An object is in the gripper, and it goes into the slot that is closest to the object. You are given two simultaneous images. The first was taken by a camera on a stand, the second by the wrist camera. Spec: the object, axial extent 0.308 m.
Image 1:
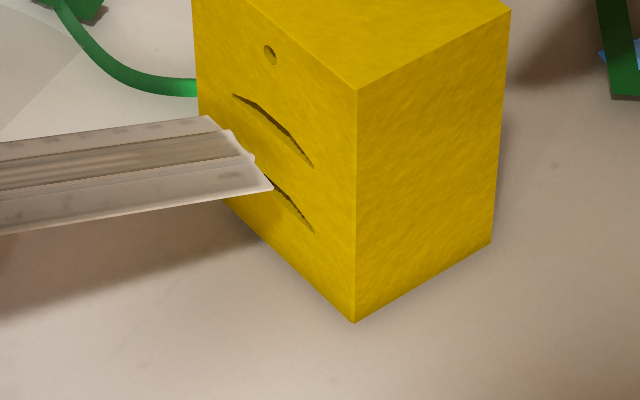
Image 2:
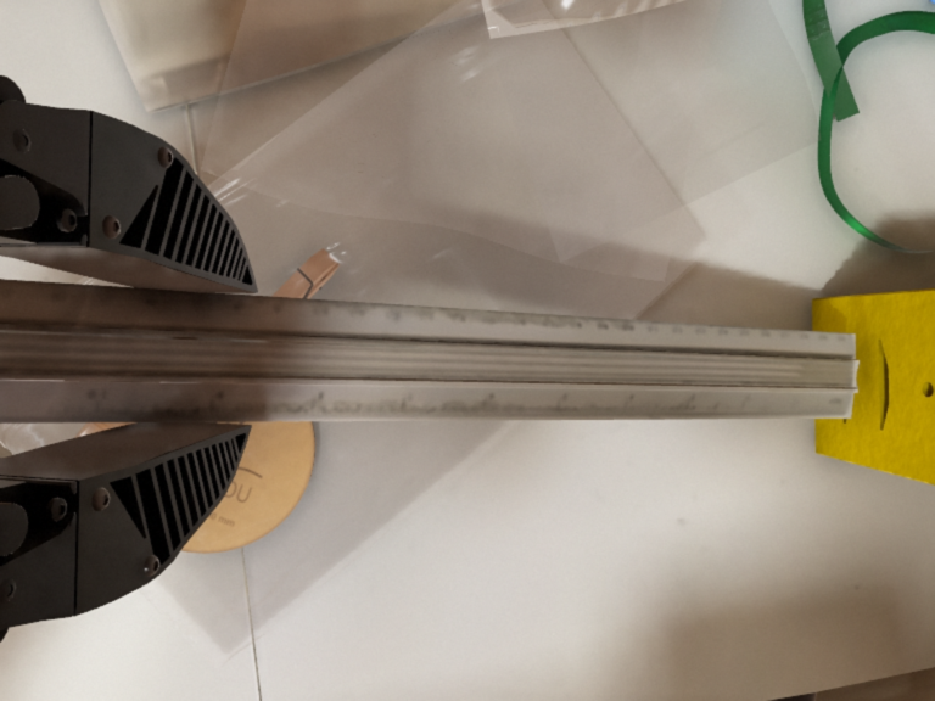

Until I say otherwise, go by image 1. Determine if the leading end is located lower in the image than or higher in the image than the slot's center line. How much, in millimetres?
lower, 1.5 mm
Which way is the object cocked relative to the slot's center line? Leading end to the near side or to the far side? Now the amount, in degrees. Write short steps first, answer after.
If it were straight, the object would be seen about 66° from end-on
It's seen about 56° from end-on
Its rear end leans 66 - 56 = 10° to the near side, so its leading end points to the far side
Final answer: far side, 10°
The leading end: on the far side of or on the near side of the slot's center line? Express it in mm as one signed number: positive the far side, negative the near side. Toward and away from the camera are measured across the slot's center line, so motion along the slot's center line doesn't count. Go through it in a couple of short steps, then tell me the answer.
Image 1: leading end at (240, 148), slot at (272, 124)
Image 2: leading end at (854, 376), slot at (883, 385)
Let g be the gap along the axis, d the offset away from image 1's camera, and s the offset downward in image 1
s ≈ 1.5 mm
In image 1 it looks 9.6 mm out along the axis: 0.9 g + 0.43 d = 9.6
In image 2 it looks -3.8 mm across the axis (down is positive): -0.74 d + 0.68 s = -3.8
Solving: g = 7.6 mm, d = 6.5 mm
Final answer: 6.5
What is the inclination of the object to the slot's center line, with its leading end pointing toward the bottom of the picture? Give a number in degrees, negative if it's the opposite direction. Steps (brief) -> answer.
Leading end at (240, 148)
50 mm back along its center line: (63, 174)
If it were straight, that would be at (69, 237)
The difference has a component of 58.2 px toward the top of the picture
At about 4.29 px/mm, that's 58.2 / 4.29 = 13.6 mm
Its rear end leans asin(13.6 / 50) = 16° that way, so its leading end points toward the bottom of the picture
Final answer: 16
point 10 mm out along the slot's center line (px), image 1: (239, 141)
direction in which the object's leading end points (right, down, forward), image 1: [0.79, -0.14, 0.59]
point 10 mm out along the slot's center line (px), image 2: (858, 386)
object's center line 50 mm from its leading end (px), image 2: (756, 373)
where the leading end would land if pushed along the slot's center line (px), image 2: (873, 375)
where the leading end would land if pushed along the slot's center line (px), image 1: (265, 135)
